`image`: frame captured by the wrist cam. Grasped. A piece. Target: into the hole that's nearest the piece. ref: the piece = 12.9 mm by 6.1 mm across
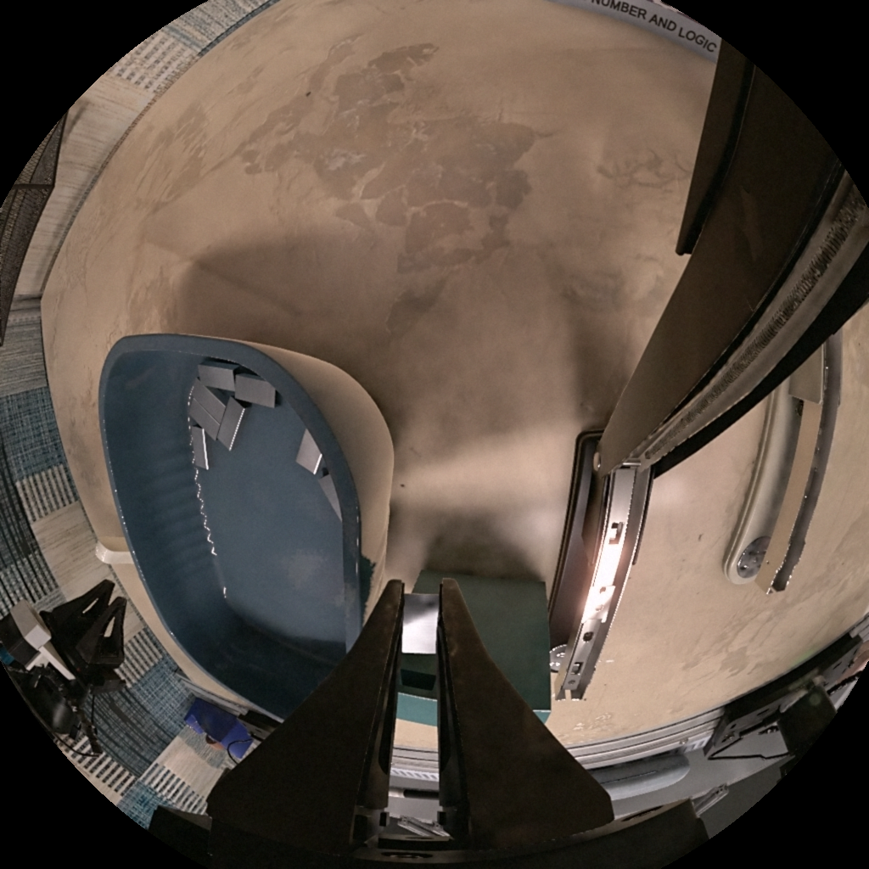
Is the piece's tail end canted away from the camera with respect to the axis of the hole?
Yes

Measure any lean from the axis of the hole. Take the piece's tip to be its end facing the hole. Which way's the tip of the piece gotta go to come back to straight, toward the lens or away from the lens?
Away

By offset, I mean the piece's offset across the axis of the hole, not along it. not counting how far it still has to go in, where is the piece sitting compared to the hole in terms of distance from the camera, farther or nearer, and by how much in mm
farther, 3.3 mm

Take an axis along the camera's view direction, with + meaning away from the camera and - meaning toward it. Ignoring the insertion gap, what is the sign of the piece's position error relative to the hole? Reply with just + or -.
+

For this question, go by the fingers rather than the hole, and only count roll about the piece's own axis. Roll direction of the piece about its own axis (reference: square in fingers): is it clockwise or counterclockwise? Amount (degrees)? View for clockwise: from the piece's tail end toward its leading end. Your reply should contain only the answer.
Counterclockwise, 1 degree

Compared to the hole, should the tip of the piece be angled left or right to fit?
Right.

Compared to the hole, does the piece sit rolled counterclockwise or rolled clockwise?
Counterclockwise

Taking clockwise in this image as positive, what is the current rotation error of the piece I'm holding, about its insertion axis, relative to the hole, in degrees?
-14°

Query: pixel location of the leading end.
[420, 646]

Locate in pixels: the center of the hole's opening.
[415, 679]

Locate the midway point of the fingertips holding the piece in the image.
[422, 598]

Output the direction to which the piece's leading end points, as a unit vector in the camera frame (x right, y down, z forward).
[-0.05, 0.98, 0.18]

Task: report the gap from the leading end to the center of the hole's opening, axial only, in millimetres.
16.9 mm

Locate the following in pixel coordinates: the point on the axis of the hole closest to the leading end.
[413, 654]

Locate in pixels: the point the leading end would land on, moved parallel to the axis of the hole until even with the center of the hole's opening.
[421, 672]
